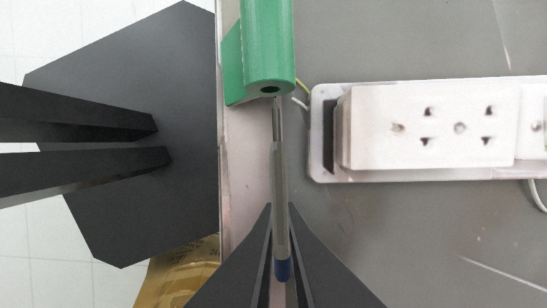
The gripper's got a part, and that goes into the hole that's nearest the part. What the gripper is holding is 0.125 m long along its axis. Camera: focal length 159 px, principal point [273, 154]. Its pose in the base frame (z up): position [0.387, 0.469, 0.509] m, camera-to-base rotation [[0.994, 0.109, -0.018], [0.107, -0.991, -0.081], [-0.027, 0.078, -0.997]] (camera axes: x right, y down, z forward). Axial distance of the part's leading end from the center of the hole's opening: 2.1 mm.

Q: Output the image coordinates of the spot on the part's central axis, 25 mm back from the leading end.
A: [276, 133]
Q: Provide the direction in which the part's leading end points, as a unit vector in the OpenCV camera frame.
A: [-0.04, -1.00, -0.08]
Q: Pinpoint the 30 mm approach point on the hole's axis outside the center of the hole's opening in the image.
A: [272, 138]
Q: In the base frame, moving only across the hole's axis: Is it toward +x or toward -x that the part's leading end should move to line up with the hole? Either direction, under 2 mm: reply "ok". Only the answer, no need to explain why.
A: -x
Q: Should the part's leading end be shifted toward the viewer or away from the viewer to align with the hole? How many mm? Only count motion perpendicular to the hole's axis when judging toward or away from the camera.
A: toward, 3.4 mm
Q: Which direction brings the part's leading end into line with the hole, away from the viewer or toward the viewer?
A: toward
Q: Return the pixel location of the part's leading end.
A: [275, 94]
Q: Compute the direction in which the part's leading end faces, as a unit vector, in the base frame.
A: [-0.15, 0.99, 0.00]
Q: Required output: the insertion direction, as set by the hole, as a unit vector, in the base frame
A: [-0.16, 0.99, 0.00]
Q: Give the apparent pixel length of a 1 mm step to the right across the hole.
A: 1.6
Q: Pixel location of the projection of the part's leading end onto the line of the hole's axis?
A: [270, 93]
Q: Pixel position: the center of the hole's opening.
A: [270, 89]
